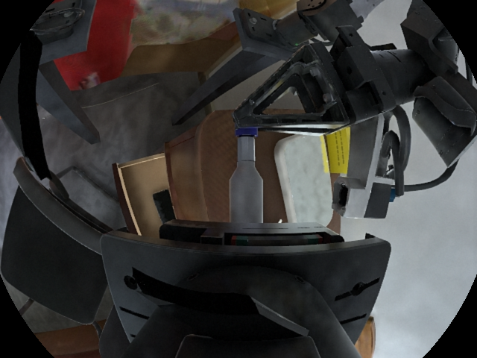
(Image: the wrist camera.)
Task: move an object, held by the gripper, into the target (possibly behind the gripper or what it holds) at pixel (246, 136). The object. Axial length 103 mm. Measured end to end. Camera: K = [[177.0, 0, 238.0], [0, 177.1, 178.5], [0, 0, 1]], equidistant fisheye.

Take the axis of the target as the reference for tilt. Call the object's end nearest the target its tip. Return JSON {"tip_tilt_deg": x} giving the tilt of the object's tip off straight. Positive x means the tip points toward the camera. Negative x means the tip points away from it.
{"tip_tilt_deg": -8}
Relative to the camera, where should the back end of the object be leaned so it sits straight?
Away from the camera
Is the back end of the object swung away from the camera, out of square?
No
